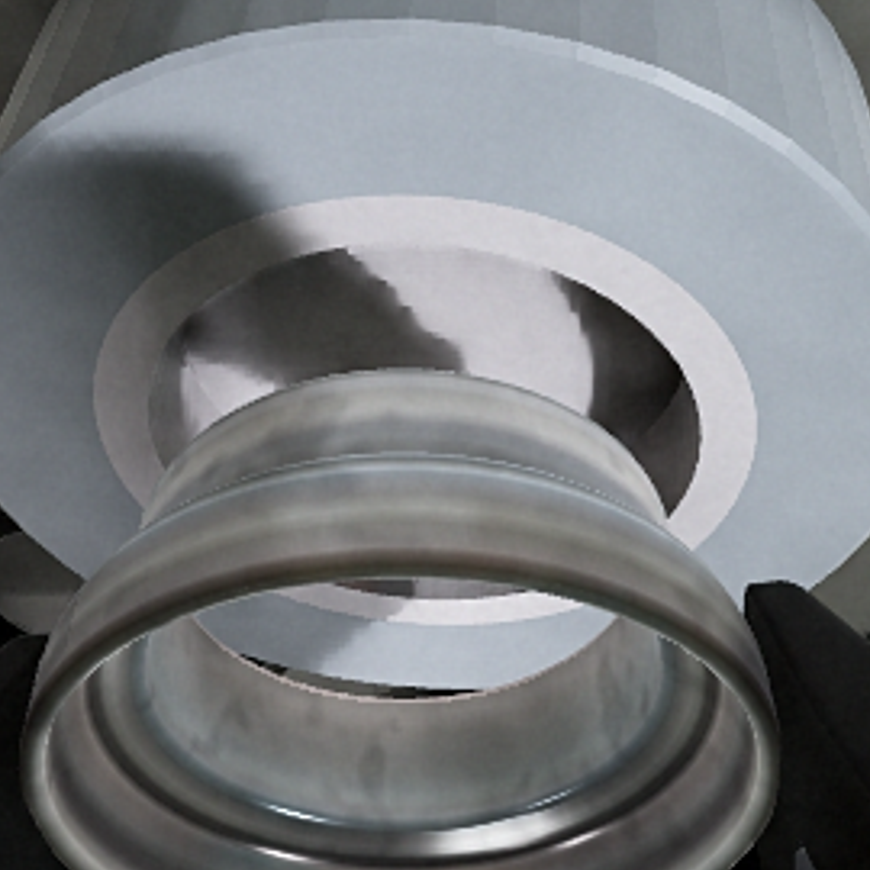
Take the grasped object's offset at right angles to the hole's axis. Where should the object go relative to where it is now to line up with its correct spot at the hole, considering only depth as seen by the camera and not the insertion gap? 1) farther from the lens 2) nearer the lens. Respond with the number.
1

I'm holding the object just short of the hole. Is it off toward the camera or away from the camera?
It's off toward the camera.

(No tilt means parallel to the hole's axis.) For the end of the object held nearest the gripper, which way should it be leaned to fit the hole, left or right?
left

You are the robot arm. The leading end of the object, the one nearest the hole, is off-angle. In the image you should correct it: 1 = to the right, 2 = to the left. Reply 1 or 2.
1

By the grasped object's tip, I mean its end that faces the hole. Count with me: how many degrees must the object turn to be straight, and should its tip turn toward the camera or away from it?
5.7 degrees, toward the camera.

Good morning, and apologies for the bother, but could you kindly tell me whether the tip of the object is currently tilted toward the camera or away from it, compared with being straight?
Away

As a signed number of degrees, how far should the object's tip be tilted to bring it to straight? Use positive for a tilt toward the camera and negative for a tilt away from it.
+5.7°
